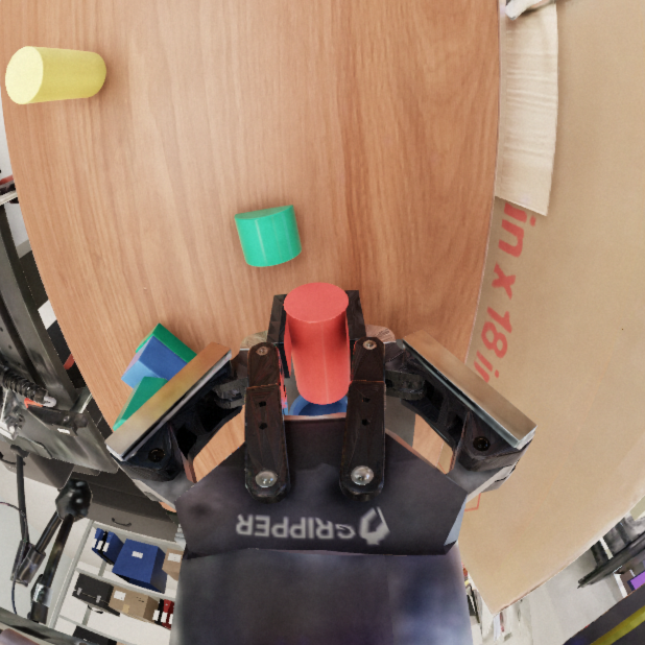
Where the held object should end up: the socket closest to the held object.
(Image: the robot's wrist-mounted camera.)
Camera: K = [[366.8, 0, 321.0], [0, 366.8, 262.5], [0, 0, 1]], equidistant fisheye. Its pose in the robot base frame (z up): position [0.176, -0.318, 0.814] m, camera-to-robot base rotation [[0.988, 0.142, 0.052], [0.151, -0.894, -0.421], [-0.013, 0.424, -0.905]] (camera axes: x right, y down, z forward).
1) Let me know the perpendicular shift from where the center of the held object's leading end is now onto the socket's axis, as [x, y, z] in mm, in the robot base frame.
[-1.0, -5.0, 17.3]
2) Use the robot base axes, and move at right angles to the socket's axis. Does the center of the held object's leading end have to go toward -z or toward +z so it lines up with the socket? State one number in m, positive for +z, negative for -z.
0.0173
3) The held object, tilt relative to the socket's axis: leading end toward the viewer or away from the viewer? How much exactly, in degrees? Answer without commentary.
Toward, 5.8 degrees
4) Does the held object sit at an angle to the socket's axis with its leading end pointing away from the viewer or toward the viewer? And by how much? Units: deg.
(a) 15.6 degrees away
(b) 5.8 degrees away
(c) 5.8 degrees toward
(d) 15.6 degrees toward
c
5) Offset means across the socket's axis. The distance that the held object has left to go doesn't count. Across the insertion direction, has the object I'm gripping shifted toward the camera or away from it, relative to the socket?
It has shifted away from the camera.
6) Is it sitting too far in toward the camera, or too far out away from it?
Too far out away from it
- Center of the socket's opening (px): (320, 413)
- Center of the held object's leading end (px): (323, 383)
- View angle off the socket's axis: 28.0 degrees
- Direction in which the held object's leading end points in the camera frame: [0.06, 0.84, 0.54]
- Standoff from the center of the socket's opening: 0.0025 m
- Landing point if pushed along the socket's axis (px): (324, 386)
